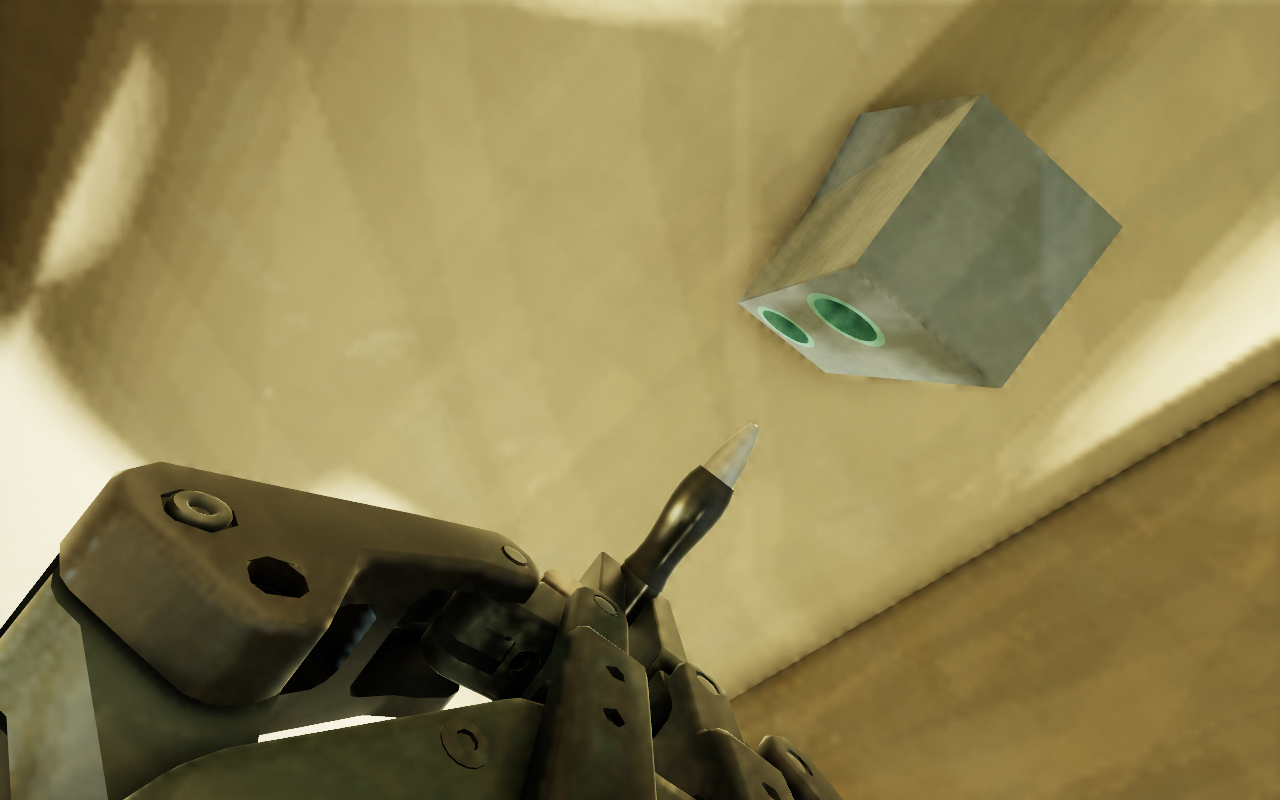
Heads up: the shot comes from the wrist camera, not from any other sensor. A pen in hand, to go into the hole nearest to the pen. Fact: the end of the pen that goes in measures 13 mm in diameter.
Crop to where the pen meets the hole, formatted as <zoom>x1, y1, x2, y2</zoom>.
<zoom>610, 190, 990, 570</zoom>
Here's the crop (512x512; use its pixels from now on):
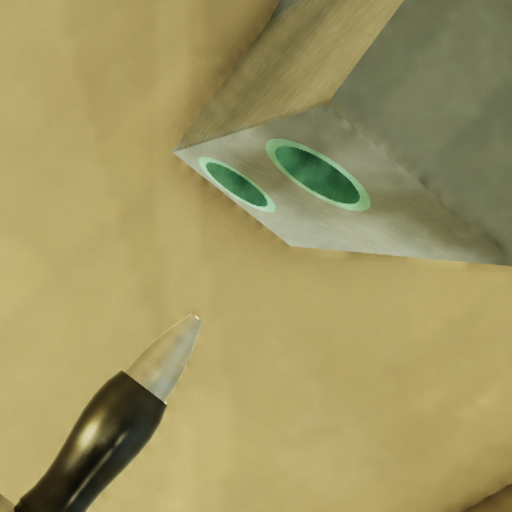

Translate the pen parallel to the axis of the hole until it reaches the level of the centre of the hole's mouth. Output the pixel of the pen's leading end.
(300, 178)

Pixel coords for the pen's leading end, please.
(197, 316)

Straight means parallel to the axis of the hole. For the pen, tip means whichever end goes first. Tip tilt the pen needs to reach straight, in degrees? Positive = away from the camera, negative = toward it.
-3°

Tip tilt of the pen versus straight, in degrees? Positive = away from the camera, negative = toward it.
+3°

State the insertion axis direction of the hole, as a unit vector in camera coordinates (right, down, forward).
[0.60, -0.80, -0.01]

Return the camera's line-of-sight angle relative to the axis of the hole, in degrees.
72

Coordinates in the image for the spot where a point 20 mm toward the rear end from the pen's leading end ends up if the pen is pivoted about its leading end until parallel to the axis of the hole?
(134, 400)

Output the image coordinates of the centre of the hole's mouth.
(316, 175)

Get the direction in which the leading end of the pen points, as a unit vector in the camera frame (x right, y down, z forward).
[0.61, -0.80, 0.04]

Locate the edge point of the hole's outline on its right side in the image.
(357, 202)

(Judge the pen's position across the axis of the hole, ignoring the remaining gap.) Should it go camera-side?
Yes.

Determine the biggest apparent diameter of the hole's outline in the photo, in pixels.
97

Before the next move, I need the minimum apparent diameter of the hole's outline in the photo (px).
32

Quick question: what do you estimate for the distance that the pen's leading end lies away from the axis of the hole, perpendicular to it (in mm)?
6.5
